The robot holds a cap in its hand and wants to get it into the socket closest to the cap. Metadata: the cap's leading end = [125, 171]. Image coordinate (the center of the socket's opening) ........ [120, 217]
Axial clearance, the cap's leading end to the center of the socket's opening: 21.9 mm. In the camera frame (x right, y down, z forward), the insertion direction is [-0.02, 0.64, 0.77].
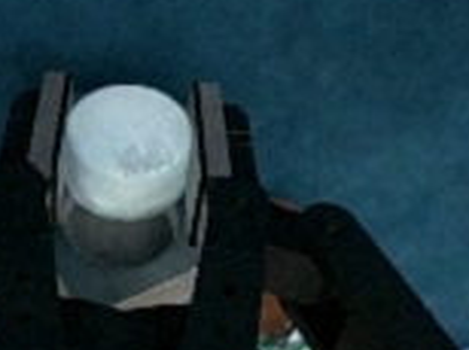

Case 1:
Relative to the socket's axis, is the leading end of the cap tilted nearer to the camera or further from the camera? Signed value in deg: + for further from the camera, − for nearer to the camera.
-4
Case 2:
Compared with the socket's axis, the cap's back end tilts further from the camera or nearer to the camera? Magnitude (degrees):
Further, 4°
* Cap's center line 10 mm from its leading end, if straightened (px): [128, 147]
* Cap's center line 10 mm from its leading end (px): [127, 145]
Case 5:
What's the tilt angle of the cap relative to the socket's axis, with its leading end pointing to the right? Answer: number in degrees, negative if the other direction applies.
1
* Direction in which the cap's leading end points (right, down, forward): [-0.01, 0.70, 0.71]
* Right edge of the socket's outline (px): [178, 223]
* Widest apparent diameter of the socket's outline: 116 px
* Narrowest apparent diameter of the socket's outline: 98 px
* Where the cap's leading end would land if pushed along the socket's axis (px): [120, 217]
